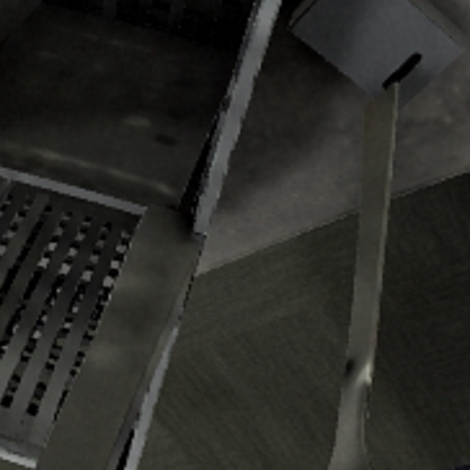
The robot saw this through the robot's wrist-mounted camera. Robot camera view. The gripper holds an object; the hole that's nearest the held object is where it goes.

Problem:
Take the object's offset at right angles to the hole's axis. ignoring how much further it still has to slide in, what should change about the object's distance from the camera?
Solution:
make it closer
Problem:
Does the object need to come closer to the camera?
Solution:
Yes.
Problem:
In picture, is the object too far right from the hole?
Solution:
No
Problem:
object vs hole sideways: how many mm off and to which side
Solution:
6.1 mm, left
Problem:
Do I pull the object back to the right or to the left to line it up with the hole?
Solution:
right
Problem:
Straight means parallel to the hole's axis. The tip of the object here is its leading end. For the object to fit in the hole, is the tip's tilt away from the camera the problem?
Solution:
No
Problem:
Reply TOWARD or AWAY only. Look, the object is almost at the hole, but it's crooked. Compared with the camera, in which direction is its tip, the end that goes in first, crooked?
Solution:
TOWARD
